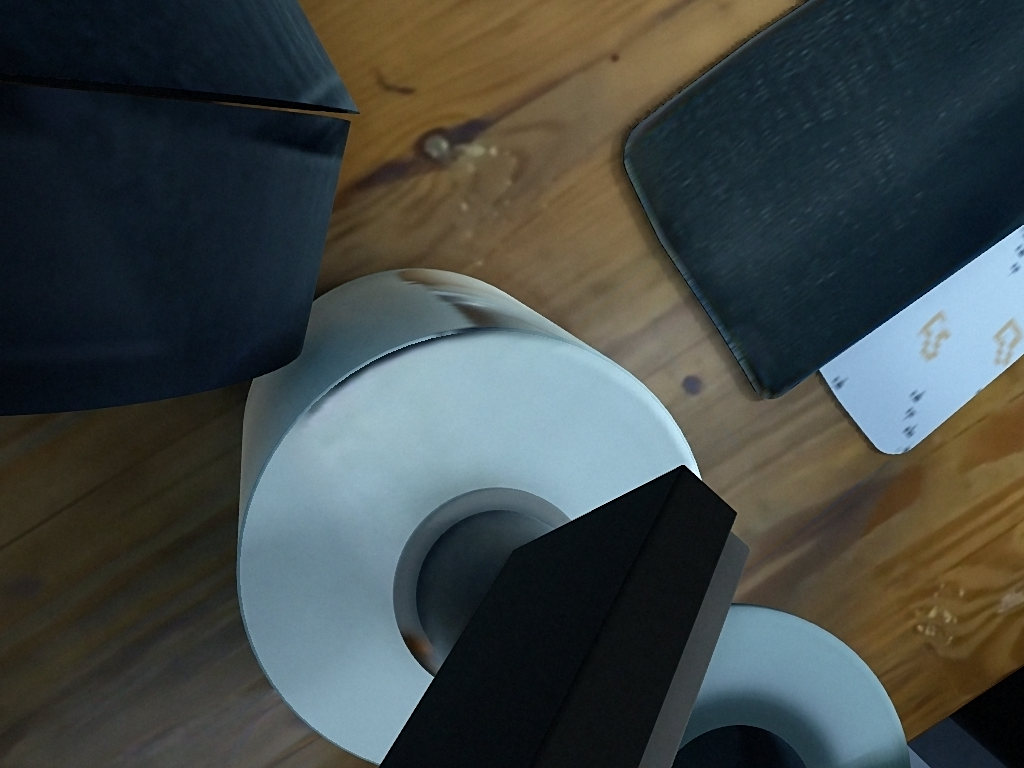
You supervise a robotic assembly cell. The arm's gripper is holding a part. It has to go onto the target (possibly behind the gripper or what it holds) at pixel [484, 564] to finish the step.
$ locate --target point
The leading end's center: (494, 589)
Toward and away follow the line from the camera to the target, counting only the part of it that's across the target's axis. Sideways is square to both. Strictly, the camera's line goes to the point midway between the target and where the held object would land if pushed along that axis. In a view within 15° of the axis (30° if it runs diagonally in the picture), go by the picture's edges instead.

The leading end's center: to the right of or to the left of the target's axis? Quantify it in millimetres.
0 mm
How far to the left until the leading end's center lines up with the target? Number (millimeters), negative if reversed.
0
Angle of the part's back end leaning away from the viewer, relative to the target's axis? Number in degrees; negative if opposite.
-11
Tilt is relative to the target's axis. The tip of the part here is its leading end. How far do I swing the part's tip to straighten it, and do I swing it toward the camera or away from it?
11°, toward the camera
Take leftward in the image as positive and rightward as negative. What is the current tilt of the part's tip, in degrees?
6°
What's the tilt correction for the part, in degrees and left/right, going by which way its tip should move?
6° right
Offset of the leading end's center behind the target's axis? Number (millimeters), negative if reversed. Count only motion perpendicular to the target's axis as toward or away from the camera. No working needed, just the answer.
-6
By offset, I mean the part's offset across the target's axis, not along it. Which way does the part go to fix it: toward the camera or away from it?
Away from the camera, 6 mm.
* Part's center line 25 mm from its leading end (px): (525, 618)
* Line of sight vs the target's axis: 25°
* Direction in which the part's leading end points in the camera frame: [-0.23, -0.01, 0.97]
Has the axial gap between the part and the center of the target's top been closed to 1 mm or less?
No
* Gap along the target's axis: 25 mm
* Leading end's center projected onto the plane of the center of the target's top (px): (472, 542)
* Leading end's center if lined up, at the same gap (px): (507, 613)
